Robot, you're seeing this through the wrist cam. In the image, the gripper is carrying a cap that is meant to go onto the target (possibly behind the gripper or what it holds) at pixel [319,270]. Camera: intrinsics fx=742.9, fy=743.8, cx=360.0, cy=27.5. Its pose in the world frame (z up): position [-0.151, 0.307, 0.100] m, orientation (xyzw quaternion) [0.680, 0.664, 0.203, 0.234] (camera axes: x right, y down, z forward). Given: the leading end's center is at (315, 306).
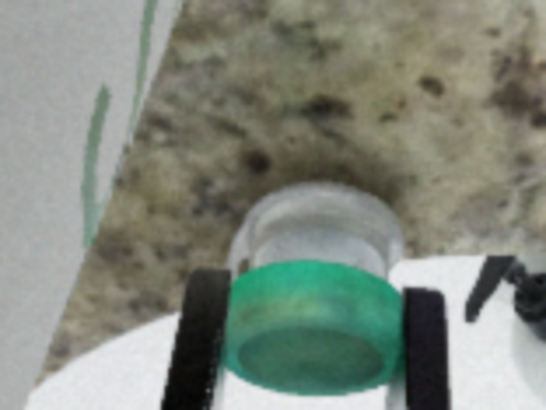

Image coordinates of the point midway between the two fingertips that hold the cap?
(314, 307)
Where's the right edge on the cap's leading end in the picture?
(405, 313)
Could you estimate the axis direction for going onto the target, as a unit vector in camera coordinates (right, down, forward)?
[0.03, -0.59, 0.81]
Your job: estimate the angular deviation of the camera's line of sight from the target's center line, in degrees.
54°
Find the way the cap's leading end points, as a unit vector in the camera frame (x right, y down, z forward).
[0.03, -0.68, 0.73]
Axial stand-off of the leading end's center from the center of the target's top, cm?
1.24 cm
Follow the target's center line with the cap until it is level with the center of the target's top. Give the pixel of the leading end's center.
(320, 246)
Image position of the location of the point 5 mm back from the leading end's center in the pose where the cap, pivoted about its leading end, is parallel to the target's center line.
(312, 334)
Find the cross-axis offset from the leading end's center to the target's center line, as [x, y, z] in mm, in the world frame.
[7.3, -0.8, 0.0]
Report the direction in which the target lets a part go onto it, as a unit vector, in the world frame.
[0.00, 0.00, -1.00]
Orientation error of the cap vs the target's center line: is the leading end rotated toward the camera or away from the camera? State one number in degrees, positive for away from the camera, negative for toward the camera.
-7
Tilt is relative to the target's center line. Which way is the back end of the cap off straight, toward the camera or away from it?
Away from the camera, by 7°.
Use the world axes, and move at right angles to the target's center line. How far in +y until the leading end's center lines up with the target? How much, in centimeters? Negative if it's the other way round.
-0.08
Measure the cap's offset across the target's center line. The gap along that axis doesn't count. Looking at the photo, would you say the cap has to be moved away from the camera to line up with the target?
Yes
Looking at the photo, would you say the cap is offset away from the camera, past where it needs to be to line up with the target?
No
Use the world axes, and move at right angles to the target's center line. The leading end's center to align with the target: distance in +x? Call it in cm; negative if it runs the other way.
0.73
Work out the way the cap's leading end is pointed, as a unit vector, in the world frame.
[-0.12, 0.00, -0.99]
